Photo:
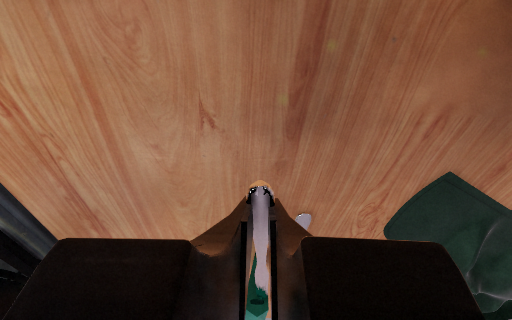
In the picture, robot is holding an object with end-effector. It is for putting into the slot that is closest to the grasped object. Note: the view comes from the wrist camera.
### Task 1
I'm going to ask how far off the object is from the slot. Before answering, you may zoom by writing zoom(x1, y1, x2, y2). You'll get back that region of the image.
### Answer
zoom(200, 220, 300, 320)
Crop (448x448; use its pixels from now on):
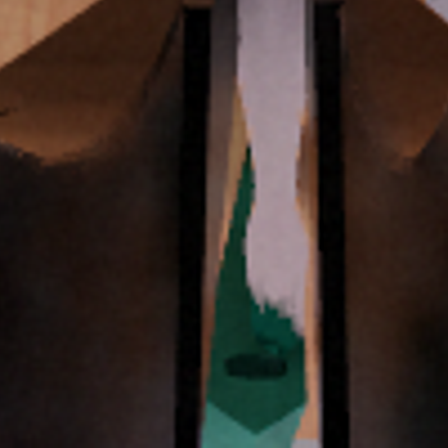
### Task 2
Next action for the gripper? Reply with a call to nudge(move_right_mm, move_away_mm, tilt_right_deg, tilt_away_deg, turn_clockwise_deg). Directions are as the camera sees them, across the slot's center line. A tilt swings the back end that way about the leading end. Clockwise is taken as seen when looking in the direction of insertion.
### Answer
nudge(-4.2, -3.4, 5, 3, 0)
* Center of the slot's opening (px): [255, 366]
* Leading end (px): [278, 352]
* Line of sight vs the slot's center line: 17°
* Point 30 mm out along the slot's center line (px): [266, 322]
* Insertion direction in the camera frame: [-0.08, 0.72, 0.68]
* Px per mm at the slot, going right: 4.4
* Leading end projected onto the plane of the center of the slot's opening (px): [277, 357]
